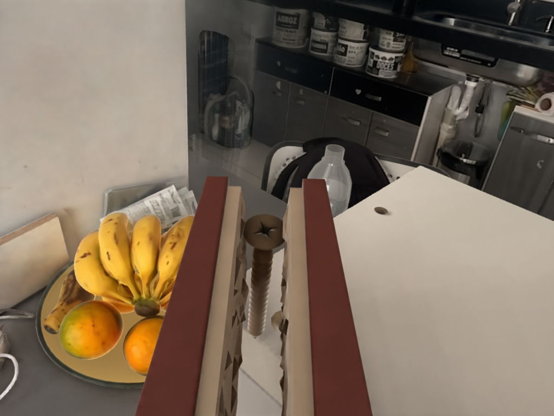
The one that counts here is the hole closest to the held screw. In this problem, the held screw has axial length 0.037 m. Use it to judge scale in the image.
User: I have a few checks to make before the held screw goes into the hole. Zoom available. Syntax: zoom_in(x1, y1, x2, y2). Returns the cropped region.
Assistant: zoom_in(160, 186, 390, 416)
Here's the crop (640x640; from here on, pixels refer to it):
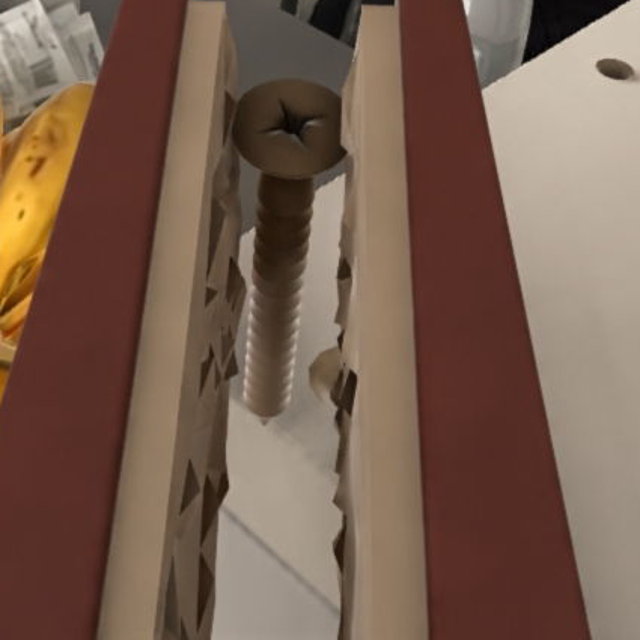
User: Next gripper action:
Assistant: Tilt the held screw's rear end 13° to the far side, pivoting on its bottom. Move the held screw 6.8 mm right and 6.9 mm to the far side. Then slide it straight in.
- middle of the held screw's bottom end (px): (263, 426)
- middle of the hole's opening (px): (353, 378)
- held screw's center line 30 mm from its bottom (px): (286, 193)
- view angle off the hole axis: 43°
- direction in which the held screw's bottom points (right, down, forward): [-0.08, 0.69, 0.72]
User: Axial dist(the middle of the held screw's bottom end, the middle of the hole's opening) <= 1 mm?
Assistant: yes
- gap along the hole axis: 0.7 mm
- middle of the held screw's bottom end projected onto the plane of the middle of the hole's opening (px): (263, 432)
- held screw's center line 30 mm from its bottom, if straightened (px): (294, 119)
